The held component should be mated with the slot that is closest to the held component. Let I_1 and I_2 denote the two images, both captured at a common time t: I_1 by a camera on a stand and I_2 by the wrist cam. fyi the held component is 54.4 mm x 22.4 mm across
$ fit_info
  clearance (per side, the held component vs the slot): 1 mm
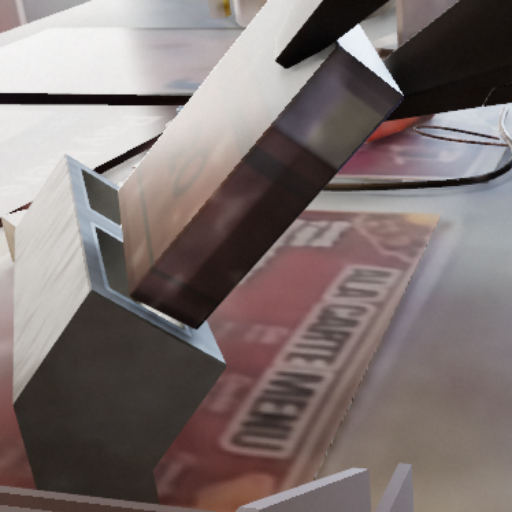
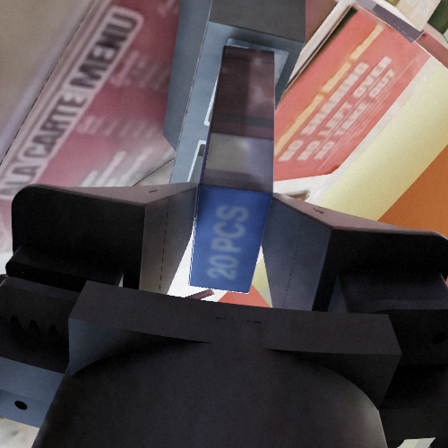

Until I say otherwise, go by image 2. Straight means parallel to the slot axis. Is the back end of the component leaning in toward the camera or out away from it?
toward

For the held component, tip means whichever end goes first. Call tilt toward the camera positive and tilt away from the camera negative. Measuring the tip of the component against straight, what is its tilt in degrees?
-14°

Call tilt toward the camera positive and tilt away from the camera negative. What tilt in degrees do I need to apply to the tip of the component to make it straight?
+14°

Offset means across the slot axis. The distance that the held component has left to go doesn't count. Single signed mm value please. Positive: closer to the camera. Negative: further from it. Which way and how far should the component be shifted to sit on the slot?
-3.3

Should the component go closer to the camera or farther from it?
Farther

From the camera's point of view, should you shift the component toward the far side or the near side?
The far side

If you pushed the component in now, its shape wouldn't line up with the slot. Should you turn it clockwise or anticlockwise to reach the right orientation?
Turn it clockwise.
